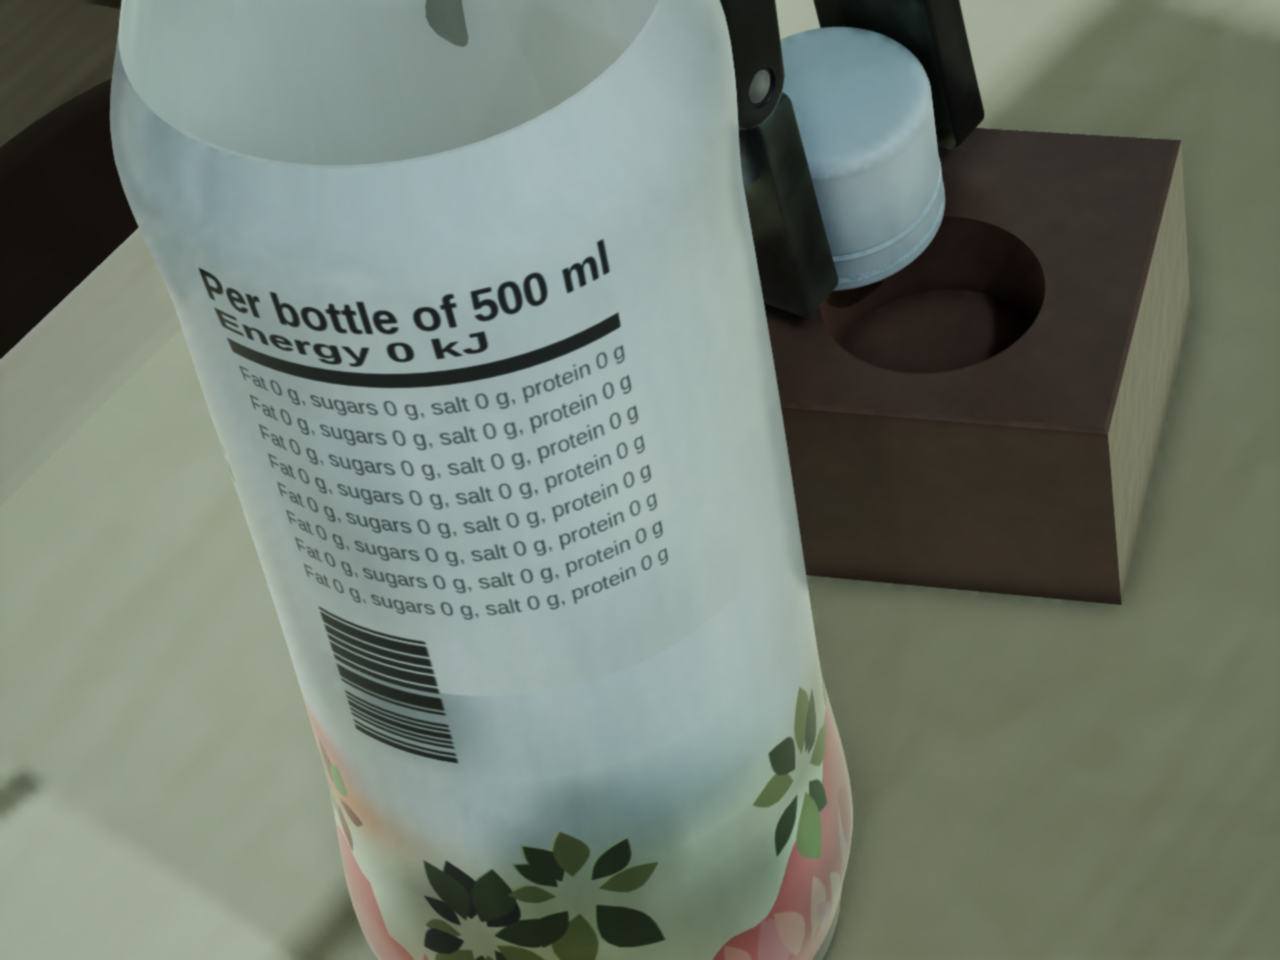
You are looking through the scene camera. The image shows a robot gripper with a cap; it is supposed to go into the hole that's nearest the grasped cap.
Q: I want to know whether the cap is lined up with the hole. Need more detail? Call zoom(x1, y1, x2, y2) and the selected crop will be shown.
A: zoom(580, 0, 1260, 680)
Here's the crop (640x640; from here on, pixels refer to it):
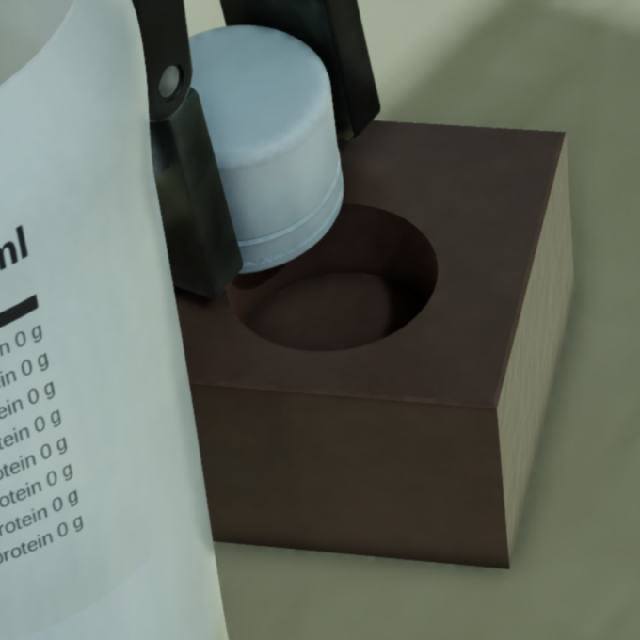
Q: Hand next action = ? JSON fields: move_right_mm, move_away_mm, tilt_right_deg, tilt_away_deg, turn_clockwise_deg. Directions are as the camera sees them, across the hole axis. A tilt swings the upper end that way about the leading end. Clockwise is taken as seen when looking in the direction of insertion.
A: {"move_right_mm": 11.7, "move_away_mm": -18.2, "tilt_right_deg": 1, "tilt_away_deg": 5, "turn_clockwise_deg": 0}
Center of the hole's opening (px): [331, 275]
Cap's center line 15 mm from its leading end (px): [231, 131]
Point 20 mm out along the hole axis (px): [318, 175]
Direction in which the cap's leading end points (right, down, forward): [0.16, 0.64, 0.76]
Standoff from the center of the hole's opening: 1 mm
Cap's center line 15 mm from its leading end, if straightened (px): [232, 124]
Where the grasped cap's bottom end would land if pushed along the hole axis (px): [244, 207]
